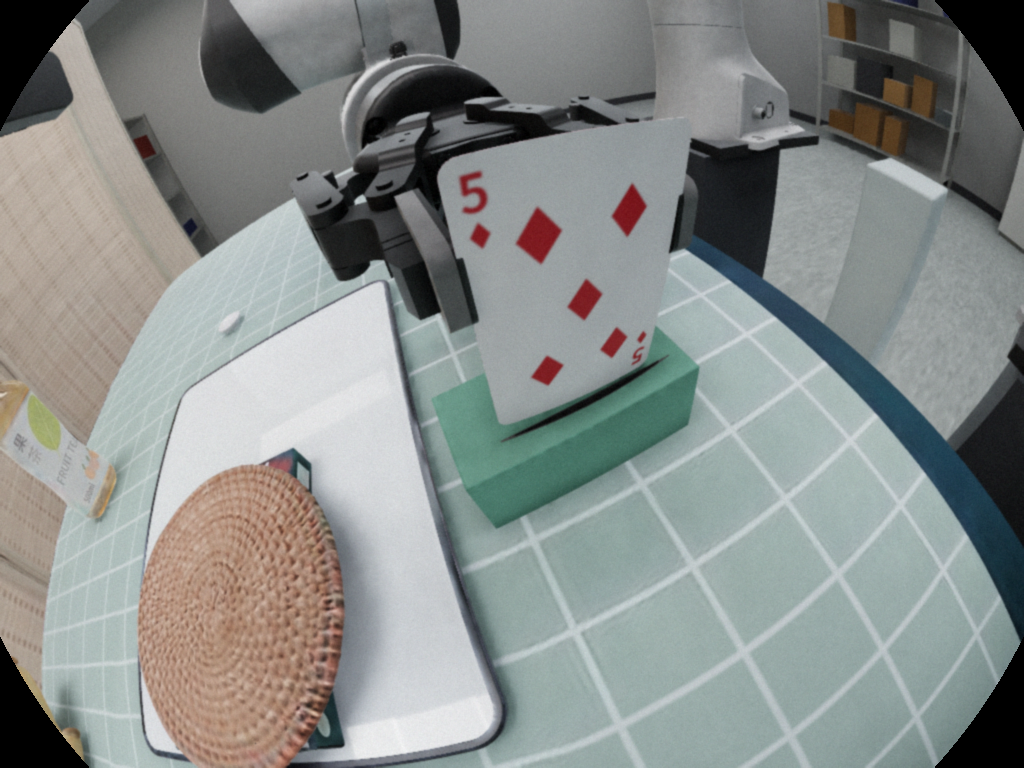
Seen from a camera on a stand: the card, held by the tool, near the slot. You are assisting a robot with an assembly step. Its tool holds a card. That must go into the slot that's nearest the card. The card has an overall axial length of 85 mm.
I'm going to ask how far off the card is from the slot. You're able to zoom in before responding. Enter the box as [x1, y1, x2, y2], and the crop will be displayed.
[350, 30, 890, 570]
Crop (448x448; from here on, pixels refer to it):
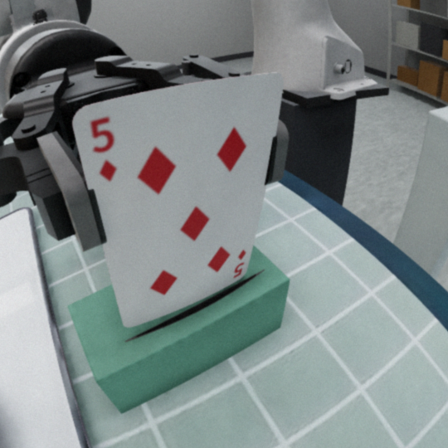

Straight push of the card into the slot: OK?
Not yet. Tilt the card's top 7 deg left and 6 deg away from the camera, pivoting on its leading end. Shift the card 4.3 mm right and 0.9 mm toward the camera. Then push it straight in.

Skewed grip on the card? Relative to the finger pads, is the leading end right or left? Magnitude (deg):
0 deg

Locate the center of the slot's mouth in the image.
[201, 306]

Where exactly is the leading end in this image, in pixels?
[189, 302]

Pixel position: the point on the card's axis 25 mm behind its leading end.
[192, 261]

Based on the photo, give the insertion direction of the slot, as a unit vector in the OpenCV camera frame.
[0.23, 0.64, 0.74]

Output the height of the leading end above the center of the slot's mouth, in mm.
2.2

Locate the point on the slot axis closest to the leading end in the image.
[200, 302]

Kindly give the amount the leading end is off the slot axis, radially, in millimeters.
4.4
